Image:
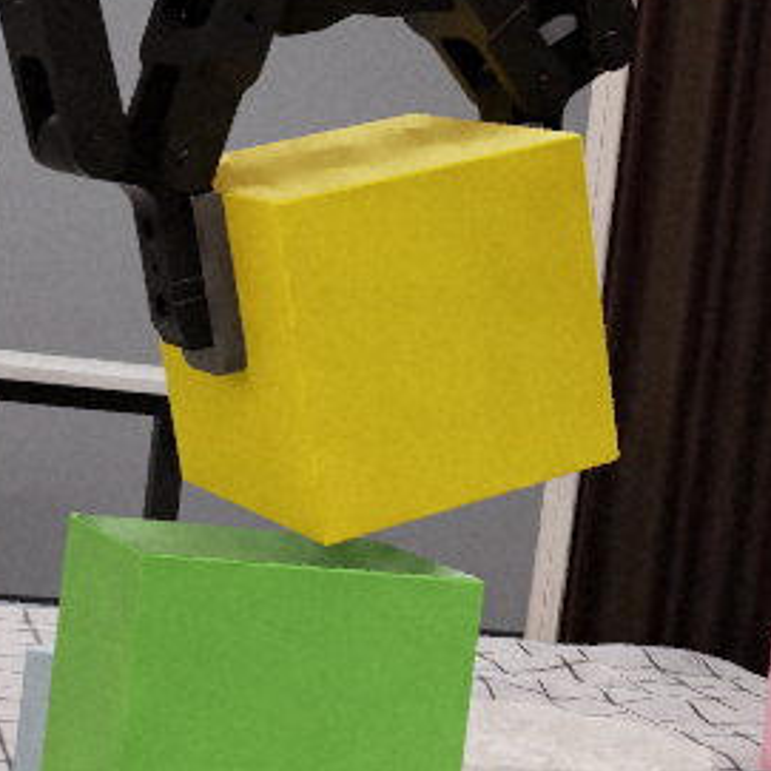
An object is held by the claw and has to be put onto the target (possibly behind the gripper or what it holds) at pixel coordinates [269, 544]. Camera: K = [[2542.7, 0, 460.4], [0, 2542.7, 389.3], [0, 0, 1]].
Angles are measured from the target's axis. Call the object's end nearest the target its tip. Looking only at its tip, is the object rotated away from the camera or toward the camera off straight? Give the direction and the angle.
Away from the camera, 12.6°
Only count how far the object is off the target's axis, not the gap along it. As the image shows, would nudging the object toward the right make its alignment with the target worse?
Yes
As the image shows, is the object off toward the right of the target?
Yes
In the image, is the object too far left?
No
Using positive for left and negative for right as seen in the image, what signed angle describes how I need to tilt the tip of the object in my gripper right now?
14.2°
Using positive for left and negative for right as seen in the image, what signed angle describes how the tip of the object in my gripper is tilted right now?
-14.2°
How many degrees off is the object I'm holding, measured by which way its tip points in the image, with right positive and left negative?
14.2°
